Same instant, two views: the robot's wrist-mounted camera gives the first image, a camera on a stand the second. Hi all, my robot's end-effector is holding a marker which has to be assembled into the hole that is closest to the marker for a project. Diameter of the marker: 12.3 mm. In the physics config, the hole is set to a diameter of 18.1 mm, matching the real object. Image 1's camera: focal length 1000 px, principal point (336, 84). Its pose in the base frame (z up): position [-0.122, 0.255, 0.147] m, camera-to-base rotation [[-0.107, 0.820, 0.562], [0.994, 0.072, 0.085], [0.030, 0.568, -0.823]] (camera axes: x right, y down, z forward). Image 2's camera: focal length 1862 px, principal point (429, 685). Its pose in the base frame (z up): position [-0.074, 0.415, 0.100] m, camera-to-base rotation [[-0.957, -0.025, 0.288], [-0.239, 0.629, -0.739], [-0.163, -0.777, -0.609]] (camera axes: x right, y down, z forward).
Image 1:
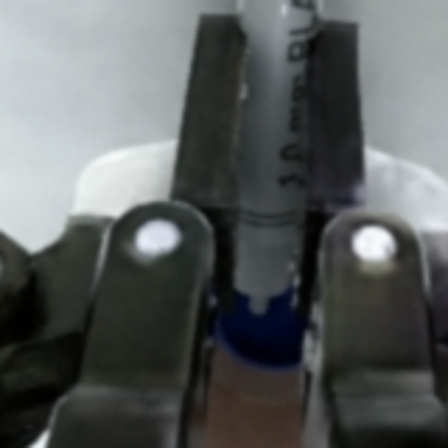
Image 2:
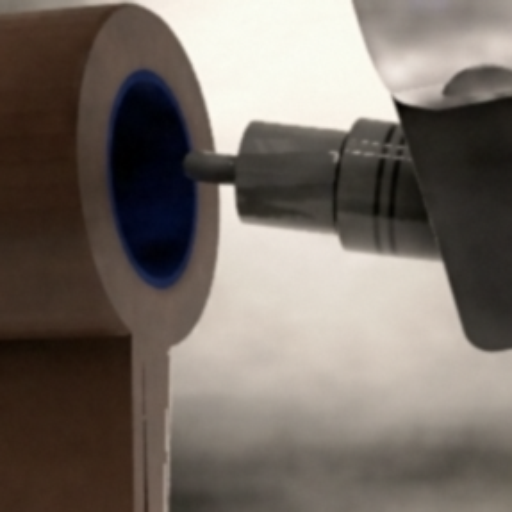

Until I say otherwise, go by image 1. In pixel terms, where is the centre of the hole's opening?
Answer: (276, 321)

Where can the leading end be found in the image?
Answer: (258, 313)

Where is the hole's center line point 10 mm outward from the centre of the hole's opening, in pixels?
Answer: (281, 277)

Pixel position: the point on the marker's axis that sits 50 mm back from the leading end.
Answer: (279, 22)

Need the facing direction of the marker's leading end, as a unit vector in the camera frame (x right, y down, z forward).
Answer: [-0.09, 0.91, 0.40]

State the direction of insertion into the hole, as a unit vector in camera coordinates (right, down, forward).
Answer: [-0.11, 0.82, 0.56]

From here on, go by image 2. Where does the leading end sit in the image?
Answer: (183, 164)

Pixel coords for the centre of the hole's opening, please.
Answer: (154, 180)

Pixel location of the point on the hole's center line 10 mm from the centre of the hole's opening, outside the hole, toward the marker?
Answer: (253, 175)

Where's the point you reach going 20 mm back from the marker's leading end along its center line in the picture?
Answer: (388, 189)

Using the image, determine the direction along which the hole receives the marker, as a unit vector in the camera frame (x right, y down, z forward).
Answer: [-0.96, -0.03, 0.29]

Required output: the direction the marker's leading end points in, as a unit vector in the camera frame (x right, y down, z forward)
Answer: [-0.97, -0.16, 0.16]

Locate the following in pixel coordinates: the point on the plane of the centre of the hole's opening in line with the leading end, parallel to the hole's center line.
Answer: (165, 165)

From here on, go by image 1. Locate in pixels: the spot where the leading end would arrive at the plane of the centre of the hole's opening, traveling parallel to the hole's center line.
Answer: (257, 321)

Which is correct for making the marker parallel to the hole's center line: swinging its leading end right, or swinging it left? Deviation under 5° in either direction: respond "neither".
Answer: neither

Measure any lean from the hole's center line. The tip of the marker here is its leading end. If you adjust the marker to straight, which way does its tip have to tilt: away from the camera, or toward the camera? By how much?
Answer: Away from the camera, 11 degrees

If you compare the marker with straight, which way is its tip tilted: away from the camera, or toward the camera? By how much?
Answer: Toward the camera, 11 degrees

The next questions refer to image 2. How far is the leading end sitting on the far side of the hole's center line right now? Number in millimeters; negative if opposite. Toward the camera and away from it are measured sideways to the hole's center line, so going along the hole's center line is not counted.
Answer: 2.7

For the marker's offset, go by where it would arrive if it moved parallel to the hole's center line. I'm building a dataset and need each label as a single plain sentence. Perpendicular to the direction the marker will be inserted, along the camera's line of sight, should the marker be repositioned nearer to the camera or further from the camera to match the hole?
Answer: It should be repositioned nearer to the camera.
